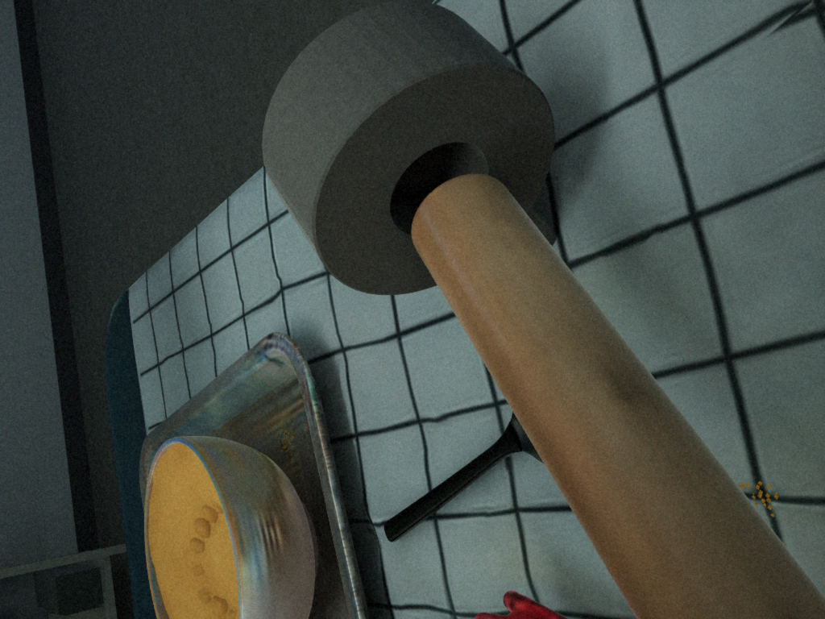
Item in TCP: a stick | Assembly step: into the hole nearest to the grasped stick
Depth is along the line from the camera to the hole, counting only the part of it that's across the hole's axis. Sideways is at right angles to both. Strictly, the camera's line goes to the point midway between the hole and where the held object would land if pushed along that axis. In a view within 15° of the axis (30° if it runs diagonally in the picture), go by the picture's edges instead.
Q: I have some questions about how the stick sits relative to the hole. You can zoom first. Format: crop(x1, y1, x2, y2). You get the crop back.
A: crop(280, 30, 740, 490)
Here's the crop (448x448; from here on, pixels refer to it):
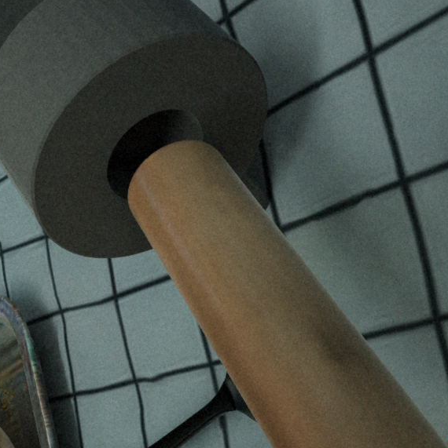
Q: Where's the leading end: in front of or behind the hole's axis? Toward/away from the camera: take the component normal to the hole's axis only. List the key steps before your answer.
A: Leading end at [175, 182], hole at [155, 156]
Gap along the axis ≈ 14.8 mm
Pushed straight in, it lands at [147, 150]
Its miss has a component of 10.8 px toward the viewer
Scale that way ≈ 2.49 px/mm
Offset = 10.8 / 2.49 = 4.3 mm
Answer: In front
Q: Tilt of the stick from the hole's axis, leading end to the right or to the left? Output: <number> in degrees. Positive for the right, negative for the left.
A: 4
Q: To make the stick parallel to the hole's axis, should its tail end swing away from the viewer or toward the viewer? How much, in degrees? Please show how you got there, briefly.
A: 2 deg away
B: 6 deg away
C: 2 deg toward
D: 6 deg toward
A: If it were straight, the stick would be seen about 50° from end-on
It's seen about 44° from end-on
Its tail end leans 50 - 44 = 6° toward the viewer, so its leading end points away from the viewer
Answer: B
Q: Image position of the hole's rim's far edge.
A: [178, 183]
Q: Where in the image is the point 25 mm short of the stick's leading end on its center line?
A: [216, 243]
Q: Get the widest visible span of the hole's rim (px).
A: 110
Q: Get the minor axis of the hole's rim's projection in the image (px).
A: 73
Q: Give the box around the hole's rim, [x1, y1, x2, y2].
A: [106, 109, 202, 200]
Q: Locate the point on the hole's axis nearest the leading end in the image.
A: [183, 189]
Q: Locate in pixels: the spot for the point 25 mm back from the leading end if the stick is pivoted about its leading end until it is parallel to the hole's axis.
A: [227, 243]
